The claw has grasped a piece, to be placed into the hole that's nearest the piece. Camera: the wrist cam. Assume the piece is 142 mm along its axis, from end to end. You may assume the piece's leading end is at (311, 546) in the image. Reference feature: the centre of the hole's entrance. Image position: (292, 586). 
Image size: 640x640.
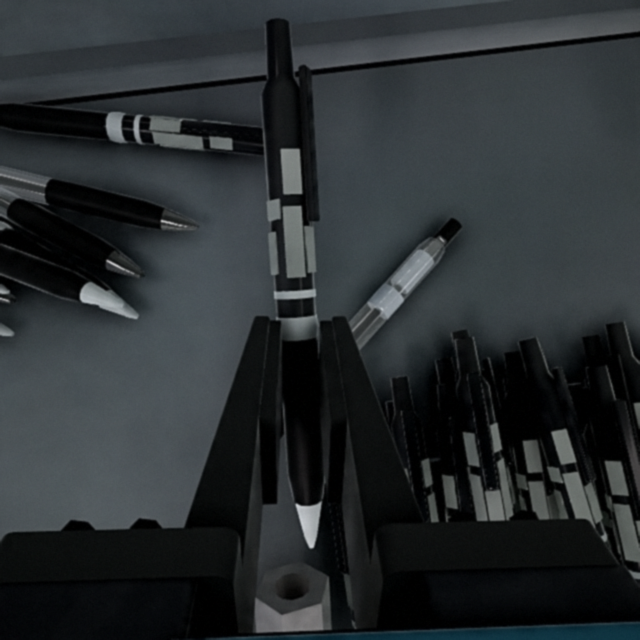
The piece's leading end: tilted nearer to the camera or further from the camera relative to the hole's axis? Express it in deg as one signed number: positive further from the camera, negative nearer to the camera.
0

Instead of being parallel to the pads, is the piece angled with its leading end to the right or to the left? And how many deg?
Right, 4 degrees

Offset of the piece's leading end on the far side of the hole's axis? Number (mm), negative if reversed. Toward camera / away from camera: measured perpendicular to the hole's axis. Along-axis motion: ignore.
-7

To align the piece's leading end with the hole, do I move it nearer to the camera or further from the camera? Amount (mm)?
Further, 7 mm

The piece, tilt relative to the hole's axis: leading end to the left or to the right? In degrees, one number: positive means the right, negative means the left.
1
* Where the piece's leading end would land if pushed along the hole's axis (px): (314, 600)
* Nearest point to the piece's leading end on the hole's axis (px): (289, 534)
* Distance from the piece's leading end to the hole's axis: 10 mm
